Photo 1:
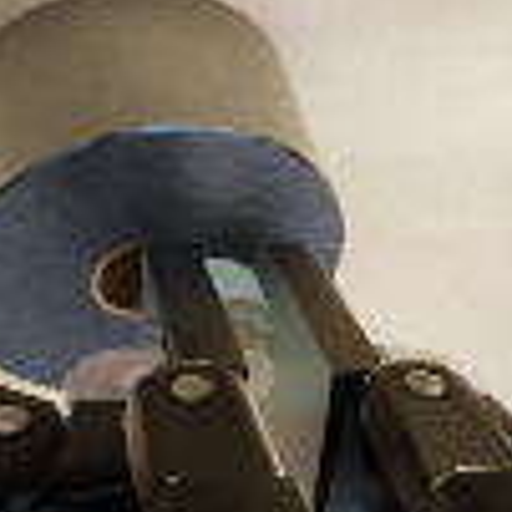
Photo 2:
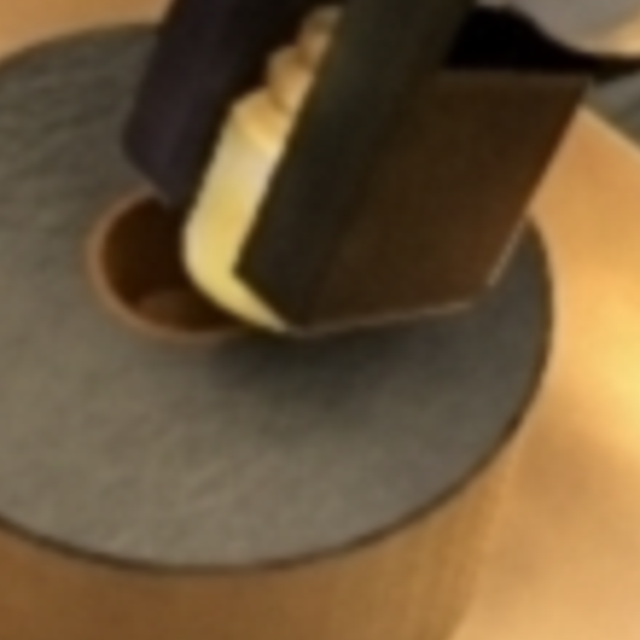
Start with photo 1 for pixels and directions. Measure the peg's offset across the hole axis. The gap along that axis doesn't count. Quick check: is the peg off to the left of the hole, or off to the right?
It's off to the right.
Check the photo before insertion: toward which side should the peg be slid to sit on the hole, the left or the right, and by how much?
The left, 8.0 mm
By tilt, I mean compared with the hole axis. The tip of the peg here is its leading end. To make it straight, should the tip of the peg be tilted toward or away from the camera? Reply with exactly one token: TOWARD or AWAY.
TOWARD
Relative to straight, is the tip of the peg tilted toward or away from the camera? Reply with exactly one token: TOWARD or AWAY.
AWAY
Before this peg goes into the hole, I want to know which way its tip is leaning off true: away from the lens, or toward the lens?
Away from the lens
